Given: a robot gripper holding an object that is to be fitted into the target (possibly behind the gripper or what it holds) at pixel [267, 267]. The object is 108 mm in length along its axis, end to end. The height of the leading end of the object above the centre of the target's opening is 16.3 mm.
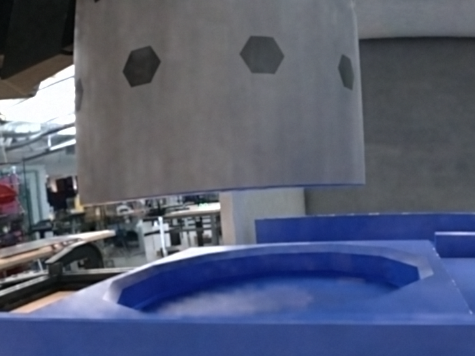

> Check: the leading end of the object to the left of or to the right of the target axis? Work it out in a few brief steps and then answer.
Bottom at (222, 191), target at (267, 267)
Gap along the axis ≈ 16.3 mm
Pushed straight in, it lands at (229, 269)
Its miss has a component of 38.0 px to the left
Scale that way ≈ 4.78 px/mm
Offset = 38.0 / 4.78 = 7.9 mm
=> left

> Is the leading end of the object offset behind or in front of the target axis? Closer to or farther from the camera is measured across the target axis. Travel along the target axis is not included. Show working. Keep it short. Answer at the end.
Bottom at (222, 191), target at (267, 267)
Gap along the axis ≈ 16.3 mm
Pushed straight in, it lands at (229, 269)
Its miss has a component of 1.7 px away from the viewer
Scale that way ≈ 0.84 px/mm
Offset = 1.7 / 0.84 = 2.0 mm
=> behind

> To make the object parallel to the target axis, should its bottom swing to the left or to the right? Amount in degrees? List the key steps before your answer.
Bottom at (222, 191)
30 mm back along its center line: (216, 53)
If it were straight, that would be at (212, 53)
The difference has a component of 3.1 px to the right
At about 4.83 px/mm, that's 3.1 / 4.83 = 0.6 mm
Its upper end leans asin(0.6 / 30) = 1° that way, so its bottom points to the left
=> 1° right
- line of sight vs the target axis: 80°
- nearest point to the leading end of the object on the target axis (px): (261, 188)
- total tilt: 1°
